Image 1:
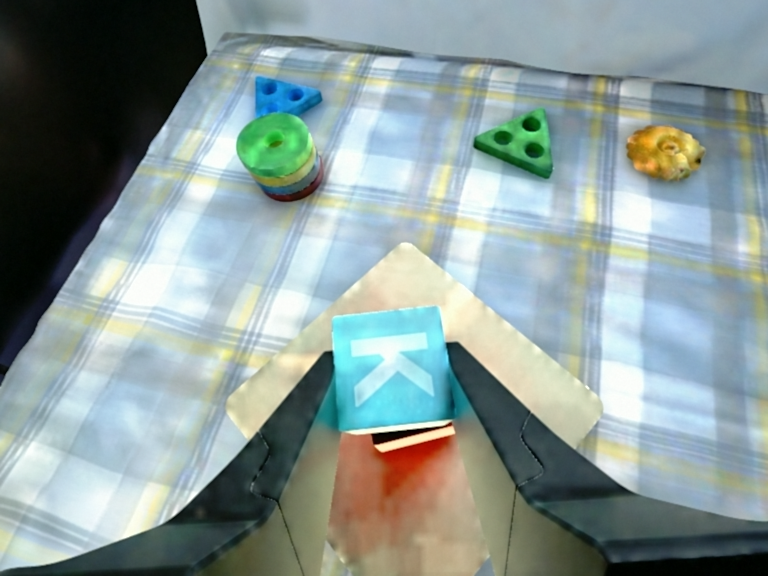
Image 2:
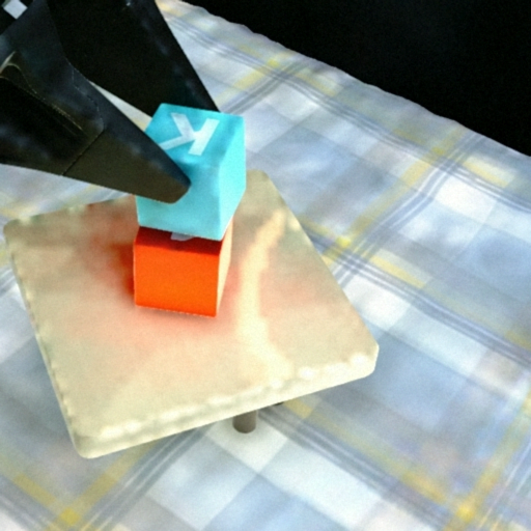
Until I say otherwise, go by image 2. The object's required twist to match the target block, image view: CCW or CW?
CCW
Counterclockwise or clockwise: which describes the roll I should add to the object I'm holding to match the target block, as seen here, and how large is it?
Counterclockwise, 8°.
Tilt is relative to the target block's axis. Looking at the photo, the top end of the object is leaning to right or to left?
left
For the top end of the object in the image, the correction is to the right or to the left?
right
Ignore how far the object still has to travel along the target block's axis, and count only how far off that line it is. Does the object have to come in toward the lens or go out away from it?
in
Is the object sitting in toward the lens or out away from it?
out
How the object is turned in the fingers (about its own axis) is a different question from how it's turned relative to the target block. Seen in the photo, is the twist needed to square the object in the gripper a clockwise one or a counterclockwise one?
It's a clockwise twist.
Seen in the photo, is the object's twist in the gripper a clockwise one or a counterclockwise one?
It's a counterclockwise twist.
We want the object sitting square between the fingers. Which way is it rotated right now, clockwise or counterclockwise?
Right now it's rotated counterclockwise, by 2°.
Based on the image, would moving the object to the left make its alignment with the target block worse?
No
